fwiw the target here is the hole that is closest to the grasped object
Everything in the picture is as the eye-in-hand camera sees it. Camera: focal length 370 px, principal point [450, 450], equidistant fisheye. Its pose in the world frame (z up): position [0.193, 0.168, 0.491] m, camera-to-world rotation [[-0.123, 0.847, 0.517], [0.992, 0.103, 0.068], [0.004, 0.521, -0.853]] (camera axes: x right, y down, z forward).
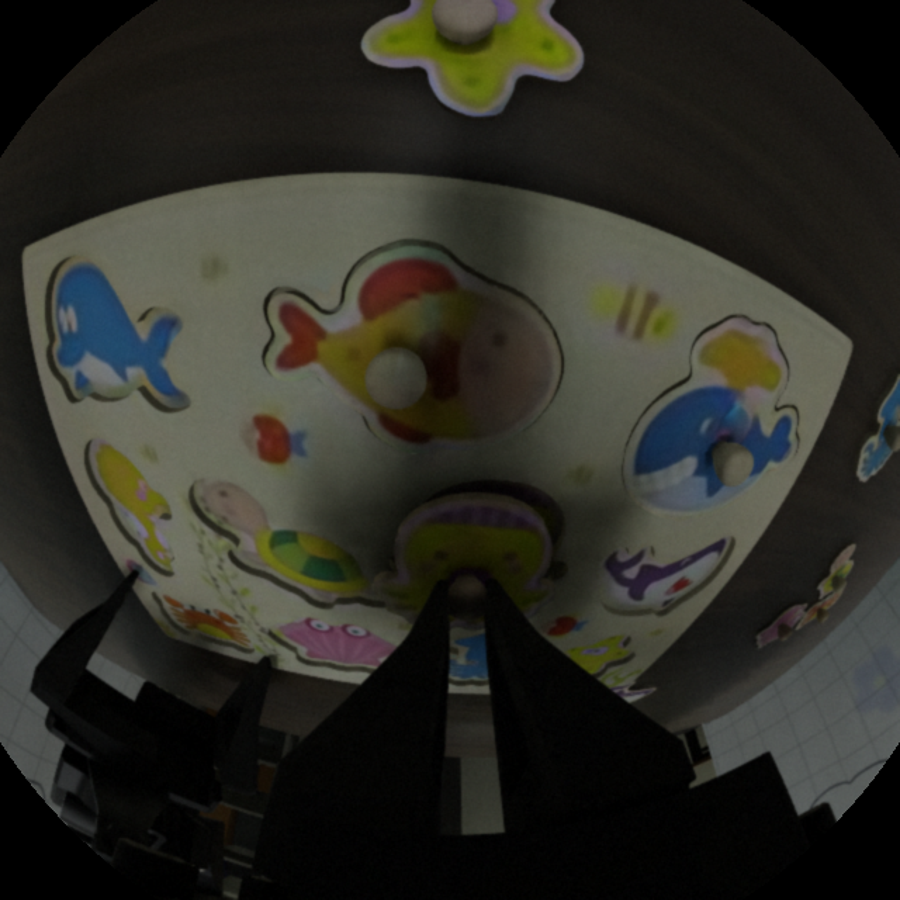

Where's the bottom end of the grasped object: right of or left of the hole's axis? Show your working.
Leading end at [468, 573], hole at [484, 557]
Gap along the axis ≈ 6.0 mm
Pushed straight in, it lands at [468, 559]
Its miss has a component of 16.8 px left
Scale that way ≈ 3.08 px/mm
Offset = 16.8 / 3.08 = 5.5 mm
=> Left
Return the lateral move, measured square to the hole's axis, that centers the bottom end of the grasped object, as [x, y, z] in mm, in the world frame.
[-1.7, 5.2, 0.0]
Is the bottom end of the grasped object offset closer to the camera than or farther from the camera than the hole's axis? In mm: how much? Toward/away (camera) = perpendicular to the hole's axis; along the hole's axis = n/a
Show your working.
Leading end at [468, 573], hole at [484, 557]
Gap along the axis ≈ 6.0 mm
Pushed straight in, it lands at [468, 559]
Its miss has a component of 0.9 px farther from the camera
Scale that way ≈ 2.02 px/mm
Offset = 0.9 / 2.02 = 0.4 mm
=> Farther, 0.4 mm
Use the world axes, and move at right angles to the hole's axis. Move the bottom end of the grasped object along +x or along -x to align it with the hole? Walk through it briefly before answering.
Move right ≈ 5.4 mm, along [-0.22, 0.98, 0.00]
Move farther from the camera ≈ -0.5 mm, along [0.98, 0.22, 0.00]
x: 5.4 × -0.22 + -0.5 × 0.98 = -1.7 mm
=> -x
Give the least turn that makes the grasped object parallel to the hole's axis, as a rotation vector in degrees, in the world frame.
[-1, 6, 0]
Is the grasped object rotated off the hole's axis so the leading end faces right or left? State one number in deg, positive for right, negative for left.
-1
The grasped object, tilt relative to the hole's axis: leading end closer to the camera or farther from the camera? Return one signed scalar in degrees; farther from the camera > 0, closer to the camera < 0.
6
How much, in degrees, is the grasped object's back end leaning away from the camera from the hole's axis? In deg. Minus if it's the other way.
-6
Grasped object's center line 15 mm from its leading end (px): [471, 609]
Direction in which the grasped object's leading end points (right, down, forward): [-0.01, -0.43, 0.90]
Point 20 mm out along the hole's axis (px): [489, 607]
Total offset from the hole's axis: 5.5 mm
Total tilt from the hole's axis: 6°
